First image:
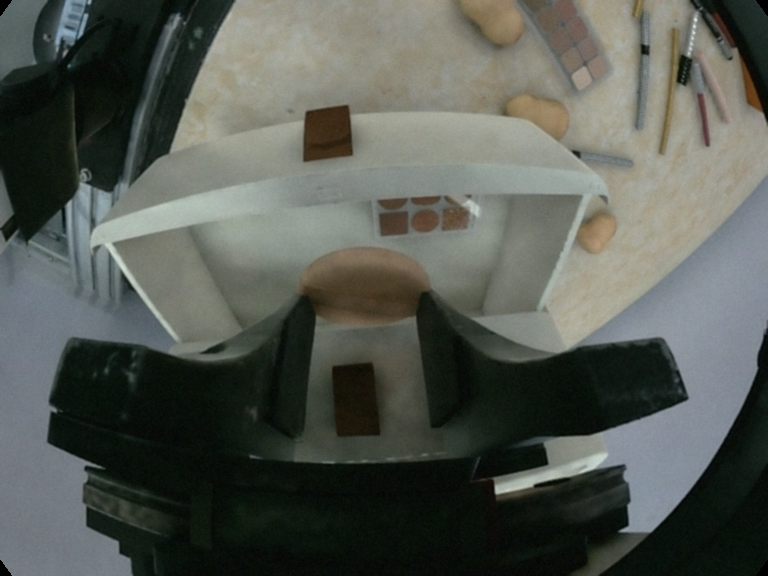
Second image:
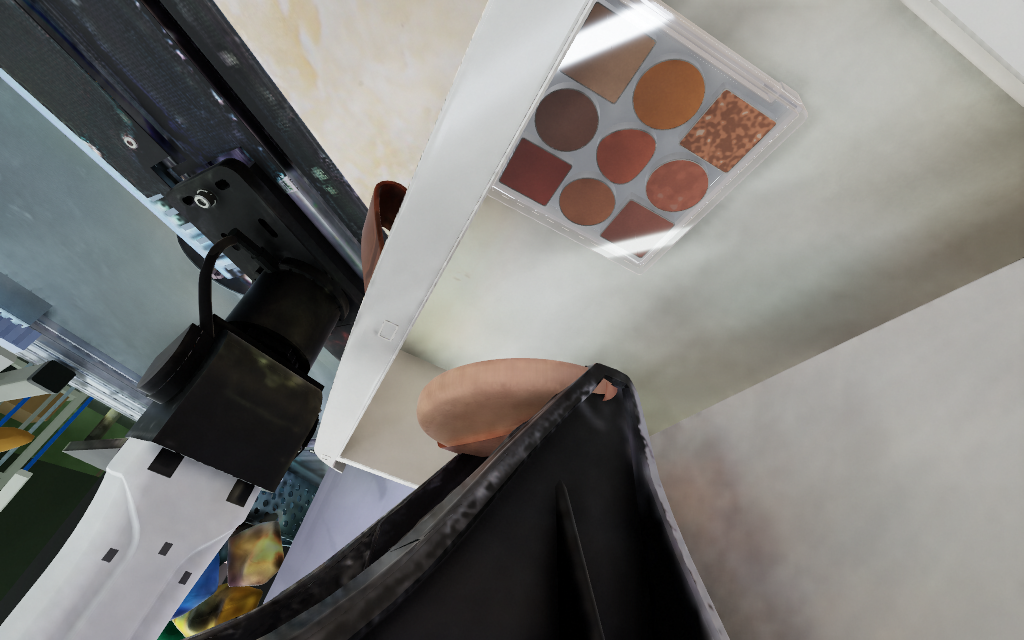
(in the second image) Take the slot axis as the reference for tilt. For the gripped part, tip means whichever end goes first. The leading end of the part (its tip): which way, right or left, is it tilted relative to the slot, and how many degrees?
Left, 10°

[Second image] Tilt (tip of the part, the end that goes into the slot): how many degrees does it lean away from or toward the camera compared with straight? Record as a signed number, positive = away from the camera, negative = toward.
-8°

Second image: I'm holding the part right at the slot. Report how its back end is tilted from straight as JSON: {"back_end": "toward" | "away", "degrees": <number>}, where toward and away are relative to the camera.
{"back_end": "away", "degrees": 8}

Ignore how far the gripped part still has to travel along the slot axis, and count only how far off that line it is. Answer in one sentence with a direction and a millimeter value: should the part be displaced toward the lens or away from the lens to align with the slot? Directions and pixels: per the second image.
It should be displaced 11.7 mm away from the lens.

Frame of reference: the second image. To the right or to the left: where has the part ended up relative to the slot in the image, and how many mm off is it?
To the left, 1.5 mm

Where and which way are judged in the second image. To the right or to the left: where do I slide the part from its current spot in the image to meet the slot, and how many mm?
To the right, 1.5 mm

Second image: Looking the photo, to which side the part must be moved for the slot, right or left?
Right
